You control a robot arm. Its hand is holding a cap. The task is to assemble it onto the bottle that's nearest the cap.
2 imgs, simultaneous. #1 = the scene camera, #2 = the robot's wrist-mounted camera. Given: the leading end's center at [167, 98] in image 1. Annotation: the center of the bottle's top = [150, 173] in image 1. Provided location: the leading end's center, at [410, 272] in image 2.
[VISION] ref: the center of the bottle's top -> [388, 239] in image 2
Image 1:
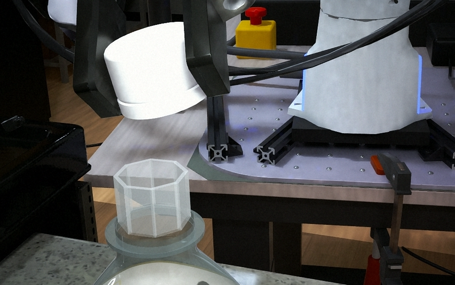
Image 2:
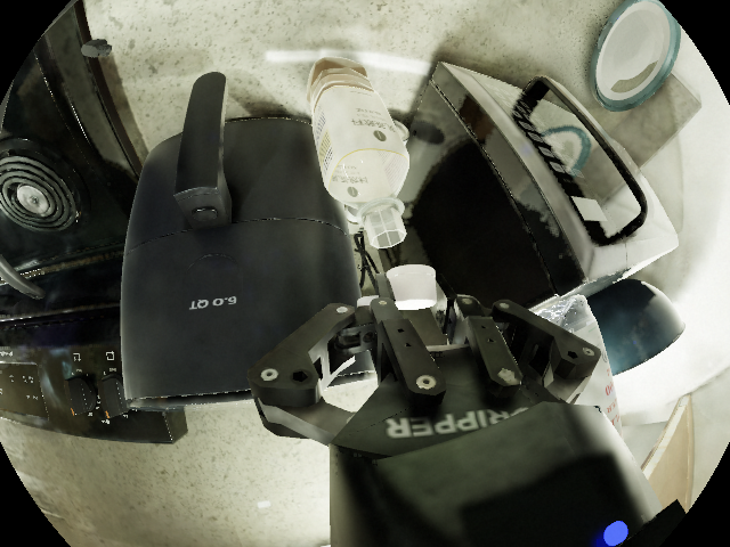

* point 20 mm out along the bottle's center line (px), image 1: [146, 114]
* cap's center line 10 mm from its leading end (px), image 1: [157, 68]
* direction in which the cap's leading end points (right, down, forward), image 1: [0.25, 0.88, 0.41]
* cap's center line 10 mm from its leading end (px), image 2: [411, 288]
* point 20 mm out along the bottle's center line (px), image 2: [397, 267]
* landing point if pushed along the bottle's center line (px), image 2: [399, 236]
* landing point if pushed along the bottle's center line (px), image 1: [172, 173]
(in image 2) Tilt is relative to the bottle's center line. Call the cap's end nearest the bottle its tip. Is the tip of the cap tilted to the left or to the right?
The tip is tilted to the right.
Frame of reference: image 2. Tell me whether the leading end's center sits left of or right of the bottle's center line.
right
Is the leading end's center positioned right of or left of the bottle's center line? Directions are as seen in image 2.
right
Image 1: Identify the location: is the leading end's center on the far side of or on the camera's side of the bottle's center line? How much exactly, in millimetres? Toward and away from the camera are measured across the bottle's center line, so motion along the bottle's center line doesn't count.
0.9 mm to the camera's side
